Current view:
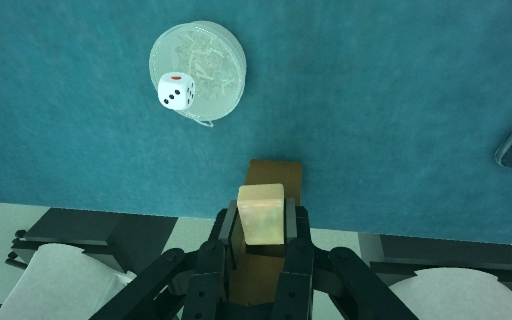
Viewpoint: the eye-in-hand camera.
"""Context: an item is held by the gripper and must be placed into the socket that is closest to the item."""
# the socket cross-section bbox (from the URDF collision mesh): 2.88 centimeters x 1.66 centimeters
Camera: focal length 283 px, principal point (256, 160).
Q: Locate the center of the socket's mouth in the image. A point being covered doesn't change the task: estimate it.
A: (263, 244)
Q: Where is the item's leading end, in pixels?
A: (266, 236)
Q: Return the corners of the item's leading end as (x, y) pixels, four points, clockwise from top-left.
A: (248, 228), (285, 227), (285, 245), (246, 245)
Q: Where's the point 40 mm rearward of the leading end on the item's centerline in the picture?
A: (259, 195)
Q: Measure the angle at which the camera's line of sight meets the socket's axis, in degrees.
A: 35.9°
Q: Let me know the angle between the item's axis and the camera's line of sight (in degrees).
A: 35.3°
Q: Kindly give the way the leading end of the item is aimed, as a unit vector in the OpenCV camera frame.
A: [0.12, 0.76, 0.63]
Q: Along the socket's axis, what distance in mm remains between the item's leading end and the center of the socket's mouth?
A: 2.4 mm
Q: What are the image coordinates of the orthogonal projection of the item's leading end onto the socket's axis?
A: (263, 242)
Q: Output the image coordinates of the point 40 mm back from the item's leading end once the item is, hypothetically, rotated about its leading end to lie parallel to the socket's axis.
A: (265, 193)
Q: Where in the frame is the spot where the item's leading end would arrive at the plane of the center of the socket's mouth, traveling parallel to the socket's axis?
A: (266, 238)
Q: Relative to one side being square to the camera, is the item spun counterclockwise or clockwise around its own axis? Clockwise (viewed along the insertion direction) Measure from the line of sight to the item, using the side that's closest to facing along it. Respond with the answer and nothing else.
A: Clockwise
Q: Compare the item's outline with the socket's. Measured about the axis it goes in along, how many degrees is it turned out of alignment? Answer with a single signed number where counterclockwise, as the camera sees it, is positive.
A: +4.3 degrees
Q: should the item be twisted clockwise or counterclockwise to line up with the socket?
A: clockwise
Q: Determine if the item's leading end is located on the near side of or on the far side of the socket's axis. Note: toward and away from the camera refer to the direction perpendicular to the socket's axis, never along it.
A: Far side
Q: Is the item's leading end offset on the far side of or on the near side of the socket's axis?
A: Far side
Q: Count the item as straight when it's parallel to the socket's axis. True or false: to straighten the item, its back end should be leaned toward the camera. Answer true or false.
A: false
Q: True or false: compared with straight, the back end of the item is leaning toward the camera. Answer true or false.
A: true
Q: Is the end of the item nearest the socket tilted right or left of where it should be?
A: right
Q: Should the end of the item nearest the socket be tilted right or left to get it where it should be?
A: left
